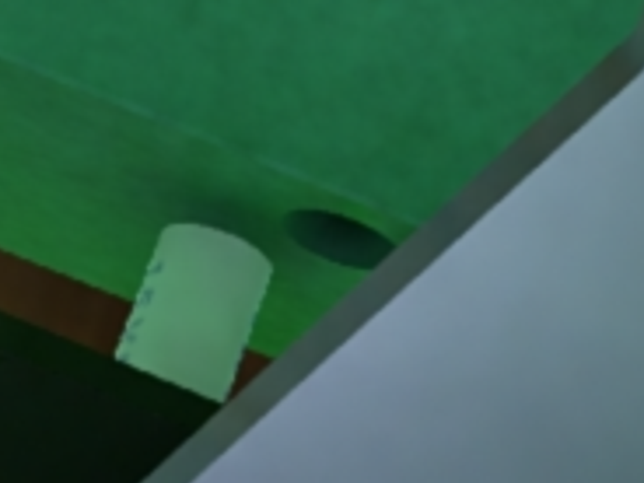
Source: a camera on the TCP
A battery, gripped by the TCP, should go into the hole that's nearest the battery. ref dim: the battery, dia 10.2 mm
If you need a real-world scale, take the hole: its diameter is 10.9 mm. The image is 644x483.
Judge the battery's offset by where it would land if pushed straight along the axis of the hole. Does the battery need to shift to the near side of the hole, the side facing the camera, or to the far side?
near
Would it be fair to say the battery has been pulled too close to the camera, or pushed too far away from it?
pushed
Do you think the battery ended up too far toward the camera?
No
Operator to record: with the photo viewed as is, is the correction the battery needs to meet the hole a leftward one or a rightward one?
Rightward
